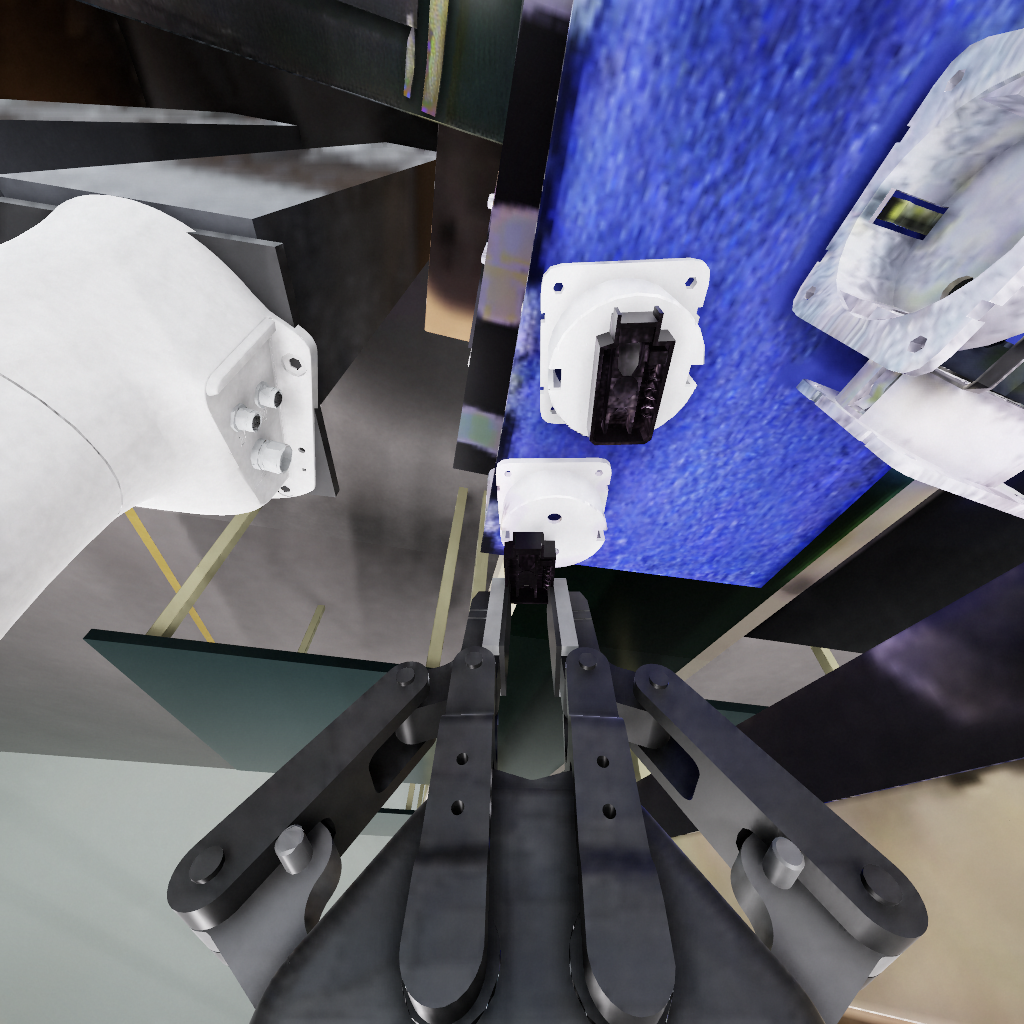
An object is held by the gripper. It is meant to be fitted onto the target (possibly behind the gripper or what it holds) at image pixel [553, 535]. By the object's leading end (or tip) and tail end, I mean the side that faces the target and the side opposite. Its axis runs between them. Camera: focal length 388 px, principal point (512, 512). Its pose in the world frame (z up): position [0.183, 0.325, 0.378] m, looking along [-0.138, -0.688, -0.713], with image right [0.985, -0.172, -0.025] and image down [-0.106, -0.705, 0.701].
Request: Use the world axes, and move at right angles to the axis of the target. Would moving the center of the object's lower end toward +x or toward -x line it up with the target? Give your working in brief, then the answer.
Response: Move to the right ≈ 9.5 mm, along [1.00, -0.09, 0.00]
Move further from the camera ≈ -0.5 mm, along [-0.09, -1.00, 0.00]
x: 9.5 × 1.0 + -0.5 × -0.09 = 9.5 mm
=> +x

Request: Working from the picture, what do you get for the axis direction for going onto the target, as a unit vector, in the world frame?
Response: [0.00, 0.00, -1.00]

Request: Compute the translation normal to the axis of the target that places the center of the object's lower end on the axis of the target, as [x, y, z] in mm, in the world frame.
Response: [9.5, -0.4, 0.0]

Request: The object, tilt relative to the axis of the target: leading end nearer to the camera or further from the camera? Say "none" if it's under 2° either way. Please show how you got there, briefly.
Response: If it were straight, the object would be seen about 52° from end-on
It's seen about 52° from end-on
Its tail end leans 52 - 52 = 0°
=> none

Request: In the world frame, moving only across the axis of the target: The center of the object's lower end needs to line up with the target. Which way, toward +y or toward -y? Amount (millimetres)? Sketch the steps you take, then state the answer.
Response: Move to the right ≈ 9.5 mm, along [1.00, -0.09, 0.00]
Move further from the camera ≈ -0.5 mm, along [-0.09, -1.00, 0.00]
y: 9.5 × -0.09 + -0.5 × -1.0 = -0.4 mm
=> 0.4 mm -y
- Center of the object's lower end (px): (529, 562)
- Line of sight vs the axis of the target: 48°
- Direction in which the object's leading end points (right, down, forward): [0.03, -0.71, 0.71]
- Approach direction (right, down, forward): [0.02, -0.70, 0.71]
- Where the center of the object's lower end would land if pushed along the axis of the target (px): (529, 537)
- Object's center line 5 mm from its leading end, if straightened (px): (529, 573)
